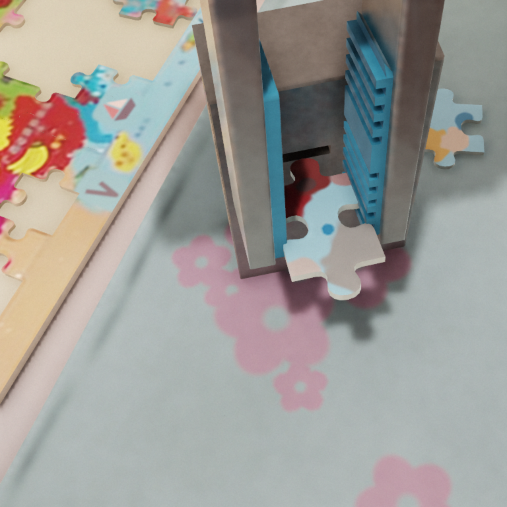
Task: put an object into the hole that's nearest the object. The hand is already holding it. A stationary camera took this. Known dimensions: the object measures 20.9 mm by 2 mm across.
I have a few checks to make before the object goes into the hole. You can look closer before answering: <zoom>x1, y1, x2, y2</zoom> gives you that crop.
<zoom>130, 80, 420, 370</zoom>
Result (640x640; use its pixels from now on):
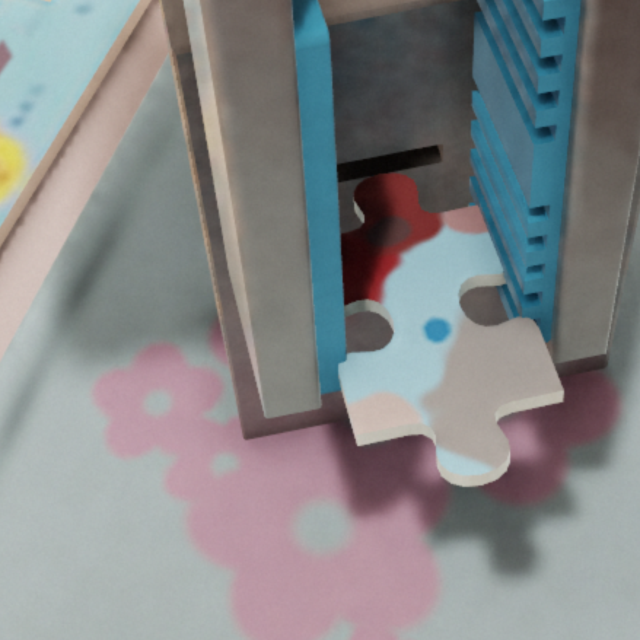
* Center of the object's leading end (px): (379, 179)
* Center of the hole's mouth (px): (347, 171)
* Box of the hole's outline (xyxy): [250, 143, 443, 199]
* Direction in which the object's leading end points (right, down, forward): [-0.19, -0.76, 0.62]
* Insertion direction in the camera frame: [-0.18, -0.85, 0.50]

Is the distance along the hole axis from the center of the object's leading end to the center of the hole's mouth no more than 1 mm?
No
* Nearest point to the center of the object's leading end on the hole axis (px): (355, 203)
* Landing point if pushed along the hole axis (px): (370, 147)
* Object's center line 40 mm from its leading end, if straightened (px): (466, 497)

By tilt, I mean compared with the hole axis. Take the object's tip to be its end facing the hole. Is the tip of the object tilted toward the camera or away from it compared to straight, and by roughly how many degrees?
Away from the camera, 9°

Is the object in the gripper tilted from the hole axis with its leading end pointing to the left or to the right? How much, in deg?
Left, 2°

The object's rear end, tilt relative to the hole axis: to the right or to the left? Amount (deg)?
Right, 2°

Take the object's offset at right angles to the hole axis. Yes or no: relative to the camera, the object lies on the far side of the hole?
No

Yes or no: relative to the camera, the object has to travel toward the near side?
No

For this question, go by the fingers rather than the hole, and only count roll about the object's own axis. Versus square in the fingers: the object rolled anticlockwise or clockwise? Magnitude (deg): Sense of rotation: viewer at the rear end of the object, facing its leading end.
Anticlockwise, 2°
